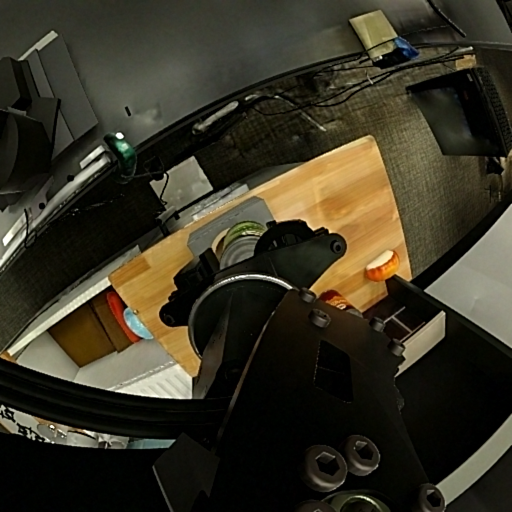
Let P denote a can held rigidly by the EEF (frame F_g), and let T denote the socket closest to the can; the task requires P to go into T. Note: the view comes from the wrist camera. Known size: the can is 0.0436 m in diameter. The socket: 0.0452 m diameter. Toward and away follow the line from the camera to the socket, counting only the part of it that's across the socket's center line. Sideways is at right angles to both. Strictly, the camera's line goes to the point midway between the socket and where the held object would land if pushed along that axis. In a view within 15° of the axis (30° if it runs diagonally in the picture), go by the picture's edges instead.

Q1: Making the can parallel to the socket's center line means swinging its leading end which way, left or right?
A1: Left
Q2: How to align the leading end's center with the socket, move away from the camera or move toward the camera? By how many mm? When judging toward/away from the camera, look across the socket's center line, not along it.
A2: Away, 9.4 mm
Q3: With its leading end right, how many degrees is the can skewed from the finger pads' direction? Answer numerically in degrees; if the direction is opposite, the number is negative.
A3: 0
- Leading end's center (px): (247, 243)
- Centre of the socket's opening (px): (238, 253)
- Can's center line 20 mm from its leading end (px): (248, 249)
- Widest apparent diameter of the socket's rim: 46 px
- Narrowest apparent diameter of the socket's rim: 43 px
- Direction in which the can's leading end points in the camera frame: [-0.07, -0.32, 0.94]
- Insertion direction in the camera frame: [-0.20, -0.30, 0.93]
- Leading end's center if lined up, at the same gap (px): (240, 258)
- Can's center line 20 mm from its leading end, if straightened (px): (251, 249)
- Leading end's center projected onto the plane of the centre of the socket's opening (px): (245, 239)
